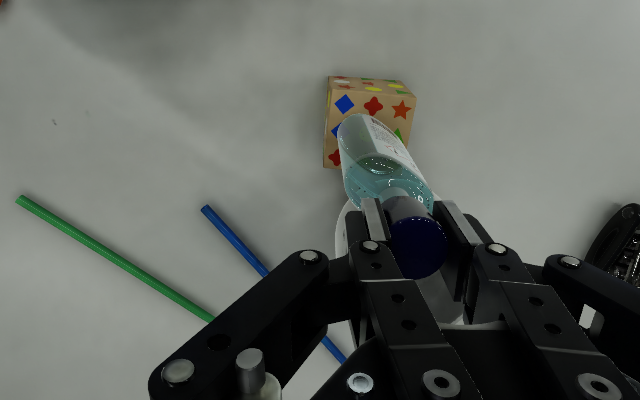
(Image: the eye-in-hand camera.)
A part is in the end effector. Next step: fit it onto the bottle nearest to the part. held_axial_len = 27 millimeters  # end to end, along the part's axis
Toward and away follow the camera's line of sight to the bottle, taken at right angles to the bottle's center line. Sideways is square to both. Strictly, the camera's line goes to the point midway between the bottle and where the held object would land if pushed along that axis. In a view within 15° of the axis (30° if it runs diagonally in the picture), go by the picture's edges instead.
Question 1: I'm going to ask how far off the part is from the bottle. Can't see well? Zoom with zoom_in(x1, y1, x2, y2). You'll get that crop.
zoom_in(330, 150, 460, 280)
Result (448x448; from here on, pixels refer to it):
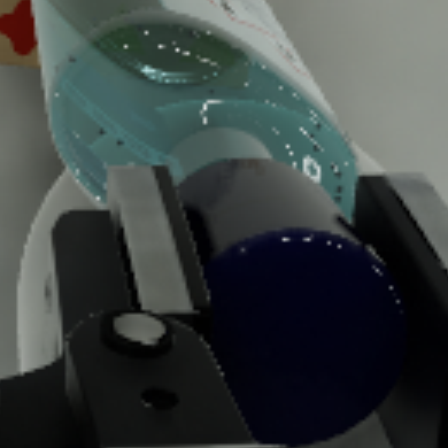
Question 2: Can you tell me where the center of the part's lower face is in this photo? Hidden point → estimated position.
(243, 252)
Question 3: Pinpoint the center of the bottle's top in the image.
(218, 181)
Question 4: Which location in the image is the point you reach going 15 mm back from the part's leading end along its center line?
(269, 301)
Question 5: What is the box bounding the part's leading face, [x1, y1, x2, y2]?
[144, 156, 344, 343]
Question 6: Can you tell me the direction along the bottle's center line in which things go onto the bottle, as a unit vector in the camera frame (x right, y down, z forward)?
[-0.01, -0.42, 0.91]
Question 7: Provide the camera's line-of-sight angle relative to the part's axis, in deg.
23
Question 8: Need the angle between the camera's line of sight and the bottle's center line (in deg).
27
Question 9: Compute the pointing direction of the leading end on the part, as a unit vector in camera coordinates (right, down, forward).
[0.00, -0.30, 0.95]
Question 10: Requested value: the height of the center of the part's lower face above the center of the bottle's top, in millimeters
21.5
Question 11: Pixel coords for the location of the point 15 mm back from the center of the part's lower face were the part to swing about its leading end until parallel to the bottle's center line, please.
(268, 316)
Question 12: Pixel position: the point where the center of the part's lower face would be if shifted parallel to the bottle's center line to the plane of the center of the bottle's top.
(214, 176)
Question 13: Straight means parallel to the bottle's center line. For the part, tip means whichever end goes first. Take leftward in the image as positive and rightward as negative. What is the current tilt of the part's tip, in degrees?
2°
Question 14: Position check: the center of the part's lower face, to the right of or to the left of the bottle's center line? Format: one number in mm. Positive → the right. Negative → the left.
-0.3
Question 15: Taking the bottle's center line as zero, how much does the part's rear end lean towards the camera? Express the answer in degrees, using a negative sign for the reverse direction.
7
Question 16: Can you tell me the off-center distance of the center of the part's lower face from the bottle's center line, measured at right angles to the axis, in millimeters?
0.9
